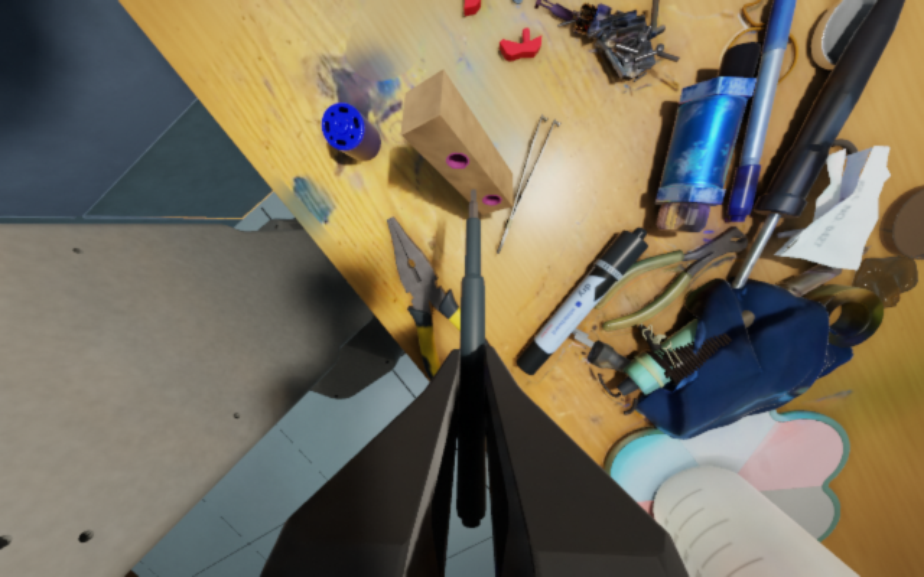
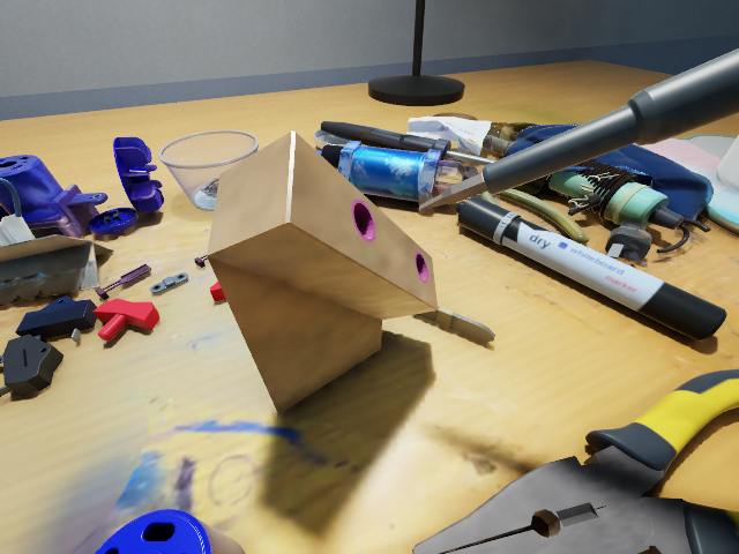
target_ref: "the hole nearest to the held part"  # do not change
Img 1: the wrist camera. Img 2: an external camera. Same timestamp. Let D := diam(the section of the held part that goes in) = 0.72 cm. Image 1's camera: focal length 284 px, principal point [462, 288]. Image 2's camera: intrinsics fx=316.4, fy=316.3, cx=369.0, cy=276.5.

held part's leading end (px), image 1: [473, 189]
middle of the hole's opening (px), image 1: [457, 161]
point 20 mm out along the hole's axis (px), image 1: [455, 197]
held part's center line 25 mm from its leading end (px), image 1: [473, 235]
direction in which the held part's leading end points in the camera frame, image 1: [0.02, -0.95, 0.31]
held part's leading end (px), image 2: [419, 208]
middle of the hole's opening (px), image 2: [364, 220]
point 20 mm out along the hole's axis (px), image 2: [439, 193]
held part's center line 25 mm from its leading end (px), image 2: [519, 168]
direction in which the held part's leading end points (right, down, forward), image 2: [-0.84, 0.26, 0.48]
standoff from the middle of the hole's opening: 11.7 mm
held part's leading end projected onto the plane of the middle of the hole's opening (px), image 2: [381, 221]
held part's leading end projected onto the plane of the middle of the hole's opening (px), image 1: [474, 169]
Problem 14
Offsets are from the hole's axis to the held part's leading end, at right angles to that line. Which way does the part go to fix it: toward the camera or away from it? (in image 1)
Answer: Toward the camera, 5.3 mm.
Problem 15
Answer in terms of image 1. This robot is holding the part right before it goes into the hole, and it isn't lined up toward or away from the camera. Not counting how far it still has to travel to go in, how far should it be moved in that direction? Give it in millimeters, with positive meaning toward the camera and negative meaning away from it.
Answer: +5.3 mm
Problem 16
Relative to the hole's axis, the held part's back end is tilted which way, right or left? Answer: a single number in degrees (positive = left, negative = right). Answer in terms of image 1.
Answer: -1
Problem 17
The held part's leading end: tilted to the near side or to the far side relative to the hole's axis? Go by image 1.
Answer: far side
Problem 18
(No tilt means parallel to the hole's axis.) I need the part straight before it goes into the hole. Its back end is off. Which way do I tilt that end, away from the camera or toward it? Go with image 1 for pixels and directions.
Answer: Away from the camera.
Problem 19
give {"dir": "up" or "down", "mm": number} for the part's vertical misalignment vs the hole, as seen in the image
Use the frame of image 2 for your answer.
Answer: {"dir": "down", "mm": 1.7}
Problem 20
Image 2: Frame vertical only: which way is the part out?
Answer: Toward the bottom
